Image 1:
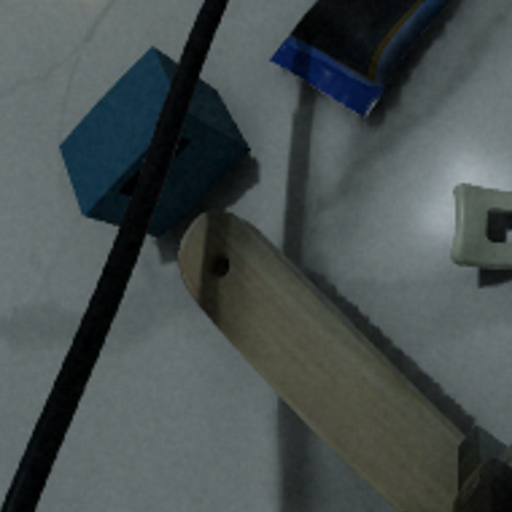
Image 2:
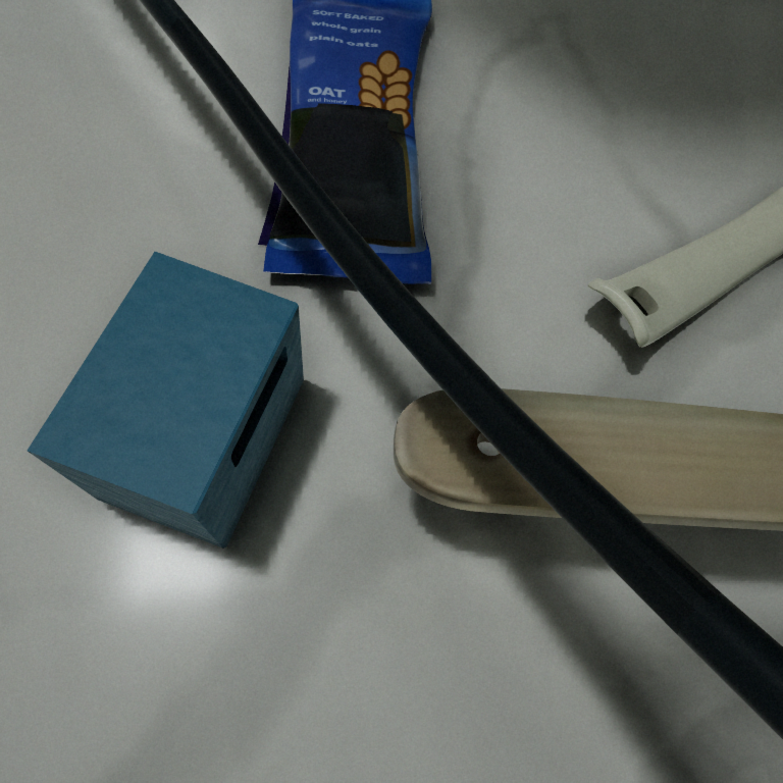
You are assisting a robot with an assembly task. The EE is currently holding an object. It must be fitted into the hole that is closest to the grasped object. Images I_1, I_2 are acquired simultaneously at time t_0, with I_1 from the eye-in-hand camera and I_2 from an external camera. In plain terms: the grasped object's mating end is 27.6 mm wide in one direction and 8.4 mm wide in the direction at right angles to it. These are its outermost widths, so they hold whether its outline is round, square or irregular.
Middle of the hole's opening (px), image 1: (153, 167)
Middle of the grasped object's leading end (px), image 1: (195, 229)
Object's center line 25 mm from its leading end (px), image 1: (237, 278)
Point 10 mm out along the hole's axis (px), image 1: (163, 188)
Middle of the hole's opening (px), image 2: (261, 405)
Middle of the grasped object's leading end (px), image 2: (393, 440)
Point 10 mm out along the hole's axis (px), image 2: (302, 421)
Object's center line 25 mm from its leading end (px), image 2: (504, 451)
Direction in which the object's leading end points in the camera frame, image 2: [-1.00, -0.09, 0.03]
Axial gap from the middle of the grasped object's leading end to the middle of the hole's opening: 30.4 mm
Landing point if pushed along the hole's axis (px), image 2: (267, 393)
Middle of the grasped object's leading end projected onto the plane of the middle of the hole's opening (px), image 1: (162, 161)
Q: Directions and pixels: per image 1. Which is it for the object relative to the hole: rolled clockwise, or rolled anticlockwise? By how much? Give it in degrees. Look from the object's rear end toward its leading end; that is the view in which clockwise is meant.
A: 0°
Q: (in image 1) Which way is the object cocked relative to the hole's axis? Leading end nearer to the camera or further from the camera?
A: Further
